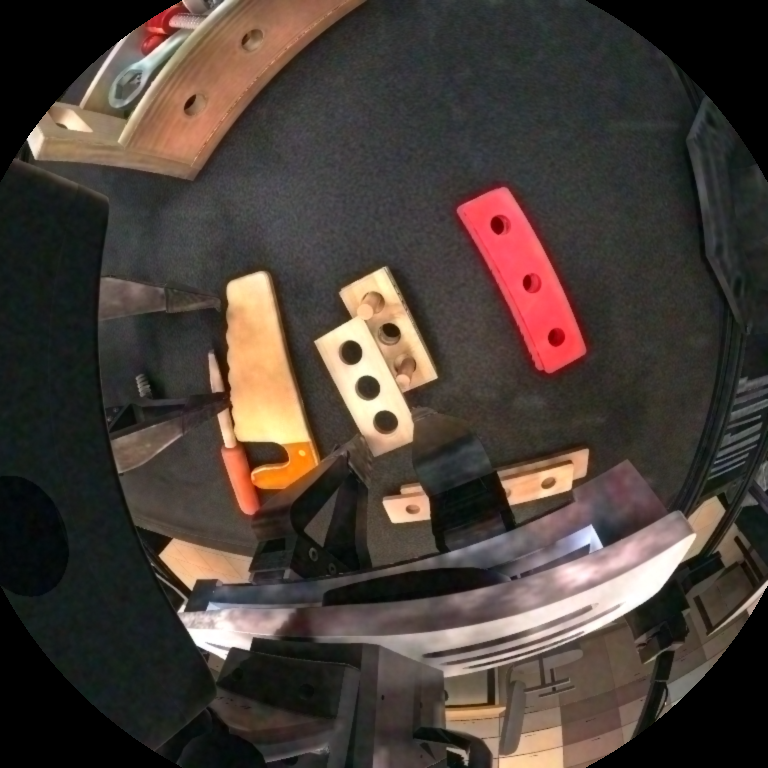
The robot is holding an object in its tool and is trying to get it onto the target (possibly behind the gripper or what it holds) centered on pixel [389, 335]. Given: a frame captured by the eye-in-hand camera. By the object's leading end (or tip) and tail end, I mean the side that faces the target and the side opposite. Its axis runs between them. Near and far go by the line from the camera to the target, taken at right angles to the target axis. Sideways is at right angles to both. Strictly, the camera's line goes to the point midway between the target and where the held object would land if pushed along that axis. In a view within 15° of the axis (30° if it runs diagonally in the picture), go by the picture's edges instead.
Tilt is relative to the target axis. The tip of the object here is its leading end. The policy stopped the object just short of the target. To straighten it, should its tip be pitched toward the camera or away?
Its tip should be pitched toward the camera.
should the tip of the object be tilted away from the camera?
no
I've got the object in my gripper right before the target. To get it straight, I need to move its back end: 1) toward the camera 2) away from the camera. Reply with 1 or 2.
2
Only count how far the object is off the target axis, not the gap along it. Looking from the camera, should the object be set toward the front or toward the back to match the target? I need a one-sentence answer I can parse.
It should be set toward the front.
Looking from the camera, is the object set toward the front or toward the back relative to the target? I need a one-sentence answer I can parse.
It is set toward the back.
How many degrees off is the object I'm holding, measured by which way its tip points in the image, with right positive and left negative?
7°
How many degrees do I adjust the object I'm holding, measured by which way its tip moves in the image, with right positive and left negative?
-7°
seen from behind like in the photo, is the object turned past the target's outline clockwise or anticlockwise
anticlockwise
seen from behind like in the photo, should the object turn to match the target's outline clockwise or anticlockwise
clockwise
